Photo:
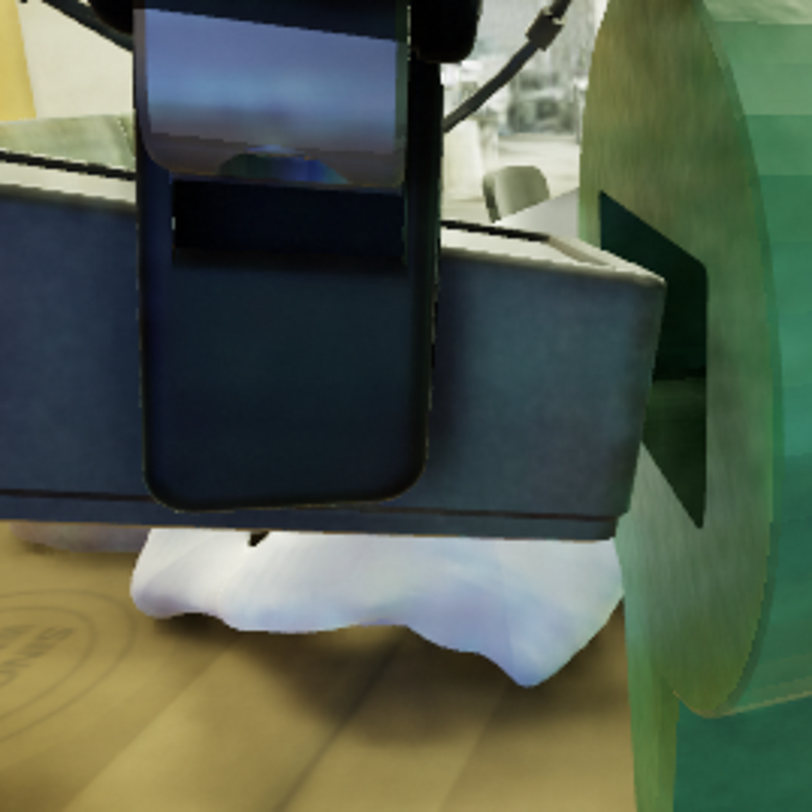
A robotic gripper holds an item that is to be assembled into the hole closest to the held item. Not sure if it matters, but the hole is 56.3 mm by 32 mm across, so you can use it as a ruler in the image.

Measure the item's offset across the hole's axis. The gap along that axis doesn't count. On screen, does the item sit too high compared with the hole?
No
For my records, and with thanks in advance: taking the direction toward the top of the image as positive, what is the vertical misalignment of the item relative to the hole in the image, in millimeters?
-3.0 mm
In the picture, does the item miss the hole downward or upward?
It misses downward in the picture.
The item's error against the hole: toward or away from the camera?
Toward
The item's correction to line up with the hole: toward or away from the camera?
Away
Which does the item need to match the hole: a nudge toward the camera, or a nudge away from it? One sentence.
It needs a nudge away from the camera.
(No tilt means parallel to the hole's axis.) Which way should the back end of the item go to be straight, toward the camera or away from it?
Away from the camera, by 3°.
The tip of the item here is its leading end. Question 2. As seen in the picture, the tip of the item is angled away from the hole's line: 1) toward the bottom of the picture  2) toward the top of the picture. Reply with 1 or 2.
1
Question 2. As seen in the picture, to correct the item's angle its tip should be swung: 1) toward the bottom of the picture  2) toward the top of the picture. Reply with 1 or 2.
2
